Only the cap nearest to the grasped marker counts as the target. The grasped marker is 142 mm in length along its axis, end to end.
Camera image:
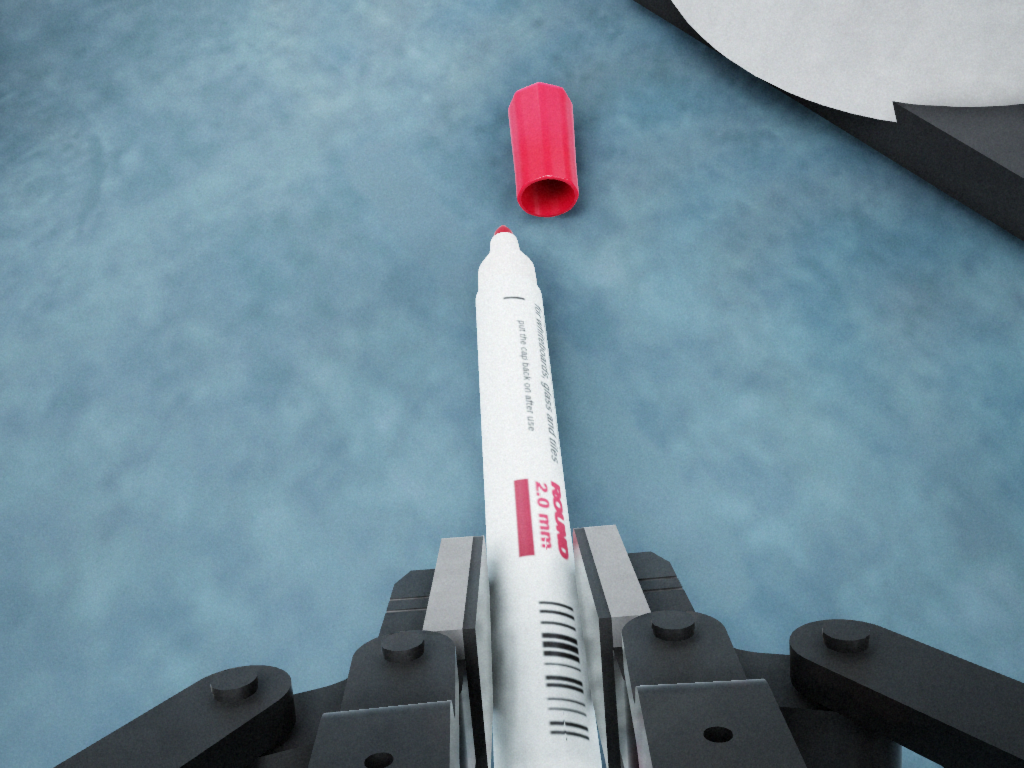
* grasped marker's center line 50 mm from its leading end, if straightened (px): (512, 412)
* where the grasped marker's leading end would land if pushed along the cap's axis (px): (500, 188)
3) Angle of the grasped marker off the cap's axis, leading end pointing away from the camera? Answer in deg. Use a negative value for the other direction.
+14
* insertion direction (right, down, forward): [-0.05, -0.86, 0.51]
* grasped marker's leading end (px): (502, 227)
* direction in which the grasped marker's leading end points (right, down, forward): [-0.06, -0.71, 0.70]
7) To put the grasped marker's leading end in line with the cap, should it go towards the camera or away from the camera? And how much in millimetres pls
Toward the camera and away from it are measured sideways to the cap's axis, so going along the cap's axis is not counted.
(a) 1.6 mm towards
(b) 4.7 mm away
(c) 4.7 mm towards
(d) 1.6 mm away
b
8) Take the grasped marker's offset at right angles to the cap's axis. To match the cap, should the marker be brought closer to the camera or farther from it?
Farther
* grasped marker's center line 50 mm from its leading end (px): (515, 376)
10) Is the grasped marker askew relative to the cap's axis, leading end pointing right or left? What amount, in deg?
left, 1°
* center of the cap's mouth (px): (547, 197)
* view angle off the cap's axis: 49°
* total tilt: 14°
